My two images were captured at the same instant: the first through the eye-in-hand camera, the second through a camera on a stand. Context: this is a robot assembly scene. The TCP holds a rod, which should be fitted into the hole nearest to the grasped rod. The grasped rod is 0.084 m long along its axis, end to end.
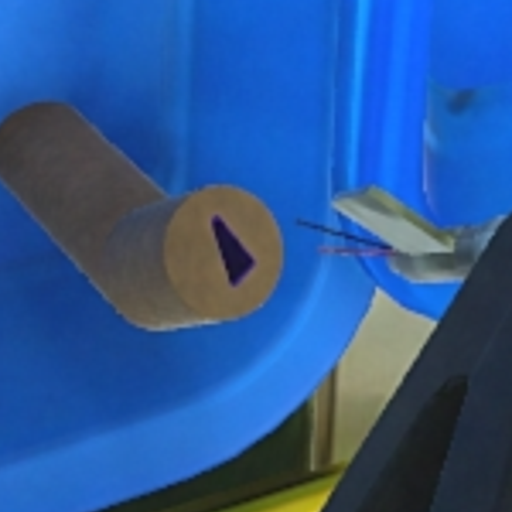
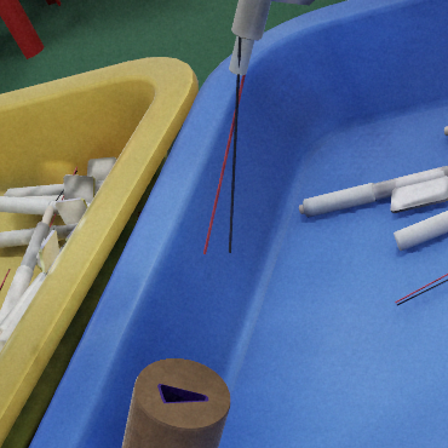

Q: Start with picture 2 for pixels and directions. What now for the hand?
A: Tilt the rod's back end 12.8° closer to the camera, pivoting on its leading end. Move the rod 3.0 mm closer to the camera. Then slide it straight in.
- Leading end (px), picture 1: [307, 236]
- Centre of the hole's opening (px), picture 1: [225, 251]
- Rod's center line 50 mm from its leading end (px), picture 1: [476, 207]
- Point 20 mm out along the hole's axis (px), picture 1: [300, 233]
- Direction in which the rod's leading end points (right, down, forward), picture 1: [-0.28, 0.26, 0.92]
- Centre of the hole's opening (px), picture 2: [183, 392]
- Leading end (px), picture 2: [216, 254]
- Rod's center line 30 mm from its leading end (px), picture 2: [268, 56]
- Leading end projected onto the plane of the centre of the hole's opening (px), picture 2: [186, 380]
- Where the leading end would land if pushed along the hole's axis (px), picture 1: [204, 259]

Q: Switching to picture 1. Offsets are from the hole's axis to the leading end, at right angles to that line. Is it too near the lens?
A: Yes
